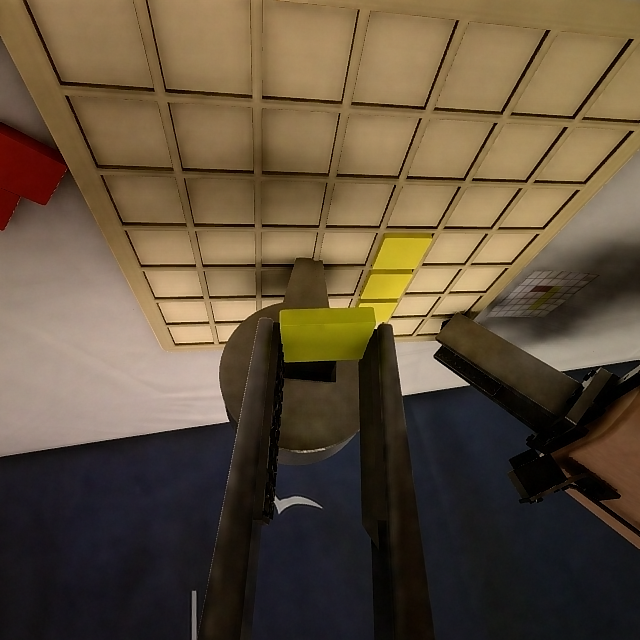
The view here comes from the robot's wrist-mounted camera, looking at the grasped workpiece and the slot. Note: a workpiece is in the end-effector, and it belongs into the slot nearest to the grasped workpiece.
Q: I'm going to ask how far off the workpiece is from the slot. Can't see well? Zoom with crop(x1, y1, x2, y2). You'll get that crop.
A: crop(200, 270, 430, 500)
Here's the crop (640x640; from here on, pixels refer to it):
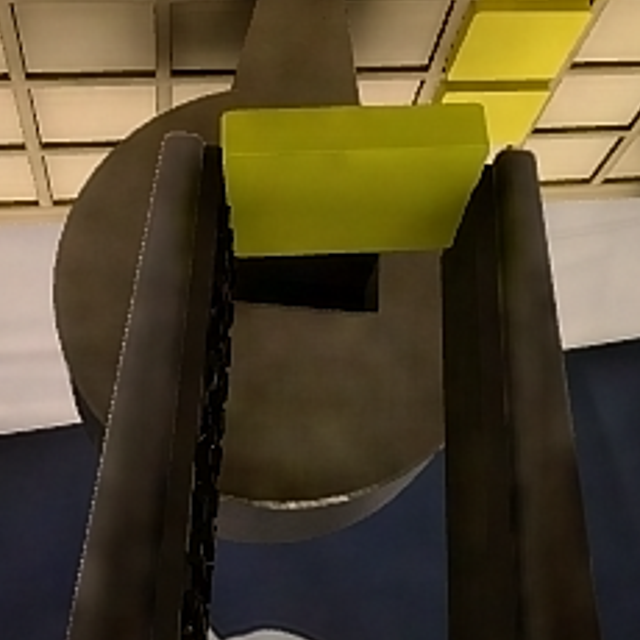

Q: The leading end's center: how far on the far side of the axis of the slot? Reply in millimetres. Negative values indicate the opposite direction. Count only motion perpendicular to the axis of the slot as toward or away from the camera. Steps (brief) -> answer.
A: Leading end at (342, 233), slot at (284, 274)
Gap along the axis ≈ 46.6 mm
Pushed straight in, it lands at (297, 362)
Its miss has a component of 81.5 px to the near side
Scale that way ≈ 6.12 px/mm
Offset = 81.5 / 6.12 = 13.3 mm
Answer: -13.3

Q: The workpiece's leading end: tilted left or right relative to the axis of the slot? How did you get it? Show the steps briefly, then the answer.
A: Leading end at (342, 233)
20 mm back along its center line: (353, 152)
If it were straight, that would be at (372, 147)
The difference has a component of 16.7 px left
At about 10.26 px/mm, that's 16.7 / 10.26 = 1.6 mm
Its rear end leans asin(1.6 / 20) = 5° that way, so its leading end points right
Answer: right

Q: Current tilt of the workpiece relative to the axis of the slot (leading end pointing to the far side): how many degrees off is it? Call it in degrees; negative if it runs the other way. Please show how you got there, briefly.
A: Leading end at (342, 233)
20 mm back along its center line: (353, 152)
If it were straight, that would be at (372, 147)
The difference has a component of 10.0 px to the near side
At about 8.8 px/mm, that's 10.0 / 8.8 = 1.1 mm
Its rear end leans asin(1.1 / 20) = 3° that way, so its leading end points to the far side
Answer: 3

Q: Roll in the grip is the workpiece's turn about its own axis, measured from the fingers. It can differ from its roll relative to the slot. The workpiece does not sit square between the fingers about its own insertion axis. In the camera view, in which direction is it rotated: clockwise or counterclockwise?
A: Counterclockwise

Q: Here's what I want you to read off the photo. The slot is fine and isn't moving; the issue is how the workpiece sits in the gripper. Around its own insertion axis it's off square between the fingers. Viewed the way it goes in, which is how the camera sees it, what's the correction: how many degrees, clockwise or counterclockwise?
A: 6 degrees clockwise

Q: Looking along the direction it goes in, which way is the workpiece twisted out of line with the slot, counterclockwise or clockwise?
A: It's twisted 6° counterclockwise out of line.

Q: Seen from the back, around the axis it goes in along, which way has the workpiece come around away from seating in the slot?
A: Counterclockwise

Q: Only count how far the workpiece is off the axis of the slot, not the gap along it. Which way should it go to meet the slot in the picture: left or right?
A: Left

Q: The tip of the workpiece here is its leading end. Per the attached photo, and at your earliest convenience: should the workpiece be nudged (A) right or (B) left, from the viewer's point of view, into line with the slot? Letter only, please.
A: B
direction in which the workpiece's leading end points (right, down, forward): [-0.05, 0.47, 0.88]
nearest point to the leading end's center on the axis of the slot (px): (322, 123)
